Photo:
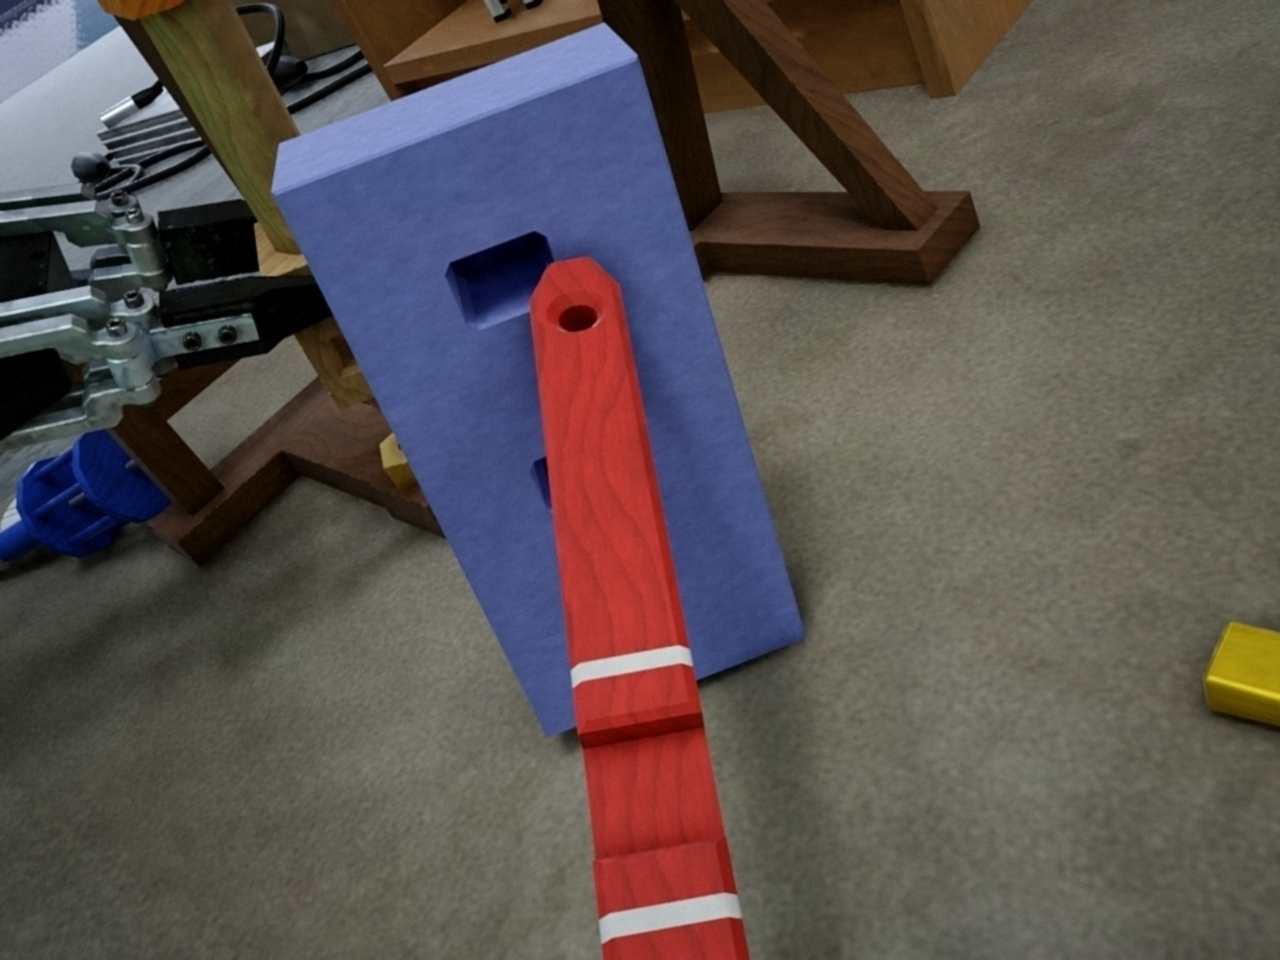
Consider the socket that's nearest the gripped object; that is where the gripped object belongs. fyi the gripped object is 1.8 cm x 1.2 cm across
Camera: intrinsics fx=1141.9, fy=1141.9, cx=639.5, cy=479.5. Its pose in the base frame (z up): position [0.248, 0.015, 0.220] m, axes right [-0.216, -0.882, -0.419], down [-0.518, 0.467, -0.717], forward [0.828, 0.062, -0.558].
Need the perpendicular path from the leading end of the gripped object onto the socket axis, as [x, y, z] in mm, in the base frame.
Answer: [0.0, 12.5, 4.6]

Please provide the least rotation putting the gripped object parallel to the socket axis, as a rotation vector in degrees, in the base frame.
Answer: [0, 14, 11]

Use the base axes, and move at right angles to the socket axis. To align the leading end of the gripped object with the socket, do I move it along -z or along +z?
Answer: +z

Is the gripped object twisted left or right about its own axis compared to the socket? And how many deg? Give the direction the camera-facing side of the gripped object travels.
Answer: 7° right

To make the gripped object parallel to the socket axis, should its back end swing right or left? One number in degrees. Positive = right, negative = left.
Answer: +9

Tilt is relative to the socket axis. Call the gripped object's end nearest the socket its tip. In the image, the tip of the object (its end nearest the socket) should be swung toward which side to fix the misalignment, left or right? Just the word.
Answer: left

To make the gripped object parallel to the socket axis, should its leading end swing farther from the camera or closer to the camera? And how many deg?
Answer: 15° farther

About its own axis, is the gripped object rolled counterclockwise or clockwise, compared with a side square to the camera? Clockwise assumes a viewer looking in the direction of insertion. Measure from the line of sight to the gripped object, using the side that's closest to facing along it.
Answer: Counterclockwise

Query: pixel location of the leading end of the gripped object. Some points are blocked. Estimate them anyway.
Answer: (572, 277)

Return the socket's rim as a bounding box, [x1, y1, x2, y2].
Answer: [440, 227, 568, 333]

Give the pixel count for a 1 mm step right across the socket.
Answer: 4.9

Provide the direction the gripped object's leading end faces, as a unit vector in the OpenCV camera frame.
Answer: [-0.14, -0.75, 0.64]

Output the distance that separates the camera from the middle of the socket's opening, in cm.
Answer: 24.0 cm

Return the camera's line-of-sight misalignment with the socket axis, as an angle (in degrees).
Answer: 23

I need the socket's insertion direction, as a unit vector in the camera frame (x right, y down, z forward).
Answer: [-0.22, -0.52, 0.83]

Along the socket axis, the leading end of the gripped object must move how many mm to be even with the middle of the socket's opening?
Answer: 4.0 mm

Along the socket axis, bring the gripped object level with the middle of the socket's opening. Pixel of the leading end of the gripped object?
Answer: (569, 270)

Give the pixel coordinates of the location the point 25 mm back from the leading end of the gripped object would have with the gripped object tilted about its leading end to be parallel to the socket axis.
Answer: (595, 327)

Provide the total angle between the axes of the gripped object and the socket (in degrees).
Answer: 18
